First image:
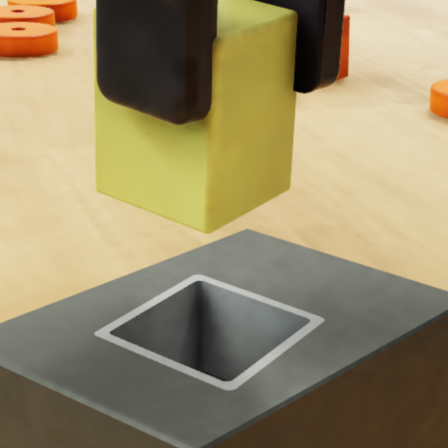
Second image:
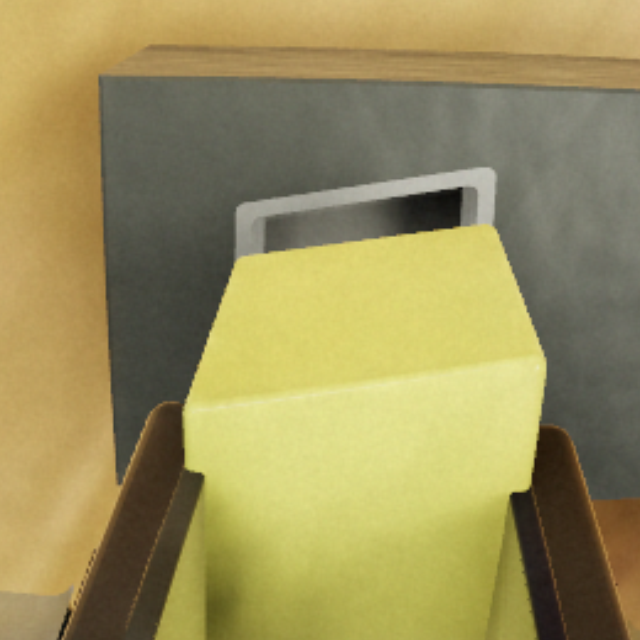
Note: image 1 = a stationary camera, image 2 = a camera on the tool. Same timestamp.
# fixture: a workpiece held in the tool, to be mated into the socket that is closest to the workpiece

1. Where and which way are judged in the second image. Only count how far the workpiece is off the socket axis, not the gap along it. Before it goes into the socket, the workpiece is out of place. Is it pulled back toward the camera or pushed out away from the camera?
Pulled back
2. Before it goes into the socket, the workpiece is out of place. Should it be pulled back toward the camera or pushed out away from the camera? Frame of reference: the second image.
Pushed out
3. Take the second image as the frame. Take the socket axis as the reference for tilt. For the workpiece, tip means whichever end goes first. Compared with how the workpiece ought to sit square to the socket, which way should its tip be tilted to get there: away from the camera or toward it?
Away from the camera
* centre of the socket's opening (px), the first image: (212, 326)
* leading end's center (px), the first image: (194, 191)
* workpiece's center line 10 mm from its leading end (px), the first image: (196, 139)
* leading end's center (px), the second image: (361, 357)
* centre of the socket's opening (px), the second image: (360, 310)
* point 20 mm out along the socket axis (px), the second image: (360, 370)
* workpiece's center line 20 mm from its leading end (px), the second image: (359, 451)
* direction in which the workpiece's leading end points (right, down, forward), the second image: [0.06, -0.30, 0.95]
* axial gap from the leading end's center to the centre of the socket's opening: 25.5 mm
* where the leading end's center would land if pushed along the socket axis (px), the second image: (361, 281)
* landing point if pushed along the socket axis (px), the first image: (196, 320)
